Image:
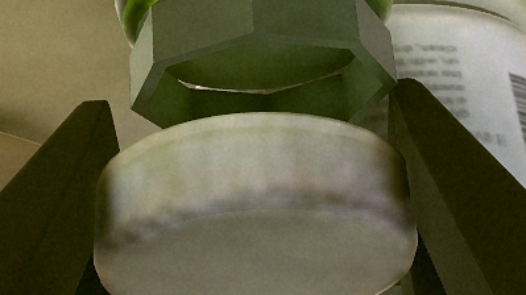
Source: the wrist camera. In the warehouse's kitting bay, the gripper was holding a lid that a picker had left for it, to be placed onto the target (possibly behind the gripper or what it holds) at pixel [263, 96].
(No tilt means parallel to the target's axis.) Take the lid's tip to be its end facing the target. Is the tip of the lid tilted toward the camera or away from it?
away

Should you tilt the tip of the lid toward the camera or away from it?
toward

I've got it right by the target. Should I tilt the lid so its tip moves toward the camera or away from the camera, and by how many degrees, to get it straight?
Tip toward the camera, 7°

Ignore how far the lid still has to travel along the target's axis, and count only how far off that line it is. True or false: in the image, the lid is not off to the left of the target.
False

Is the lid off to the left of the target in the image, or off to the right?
It's off to the left.

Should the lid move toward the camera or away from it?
toward

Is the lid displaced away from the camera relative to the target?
Yes
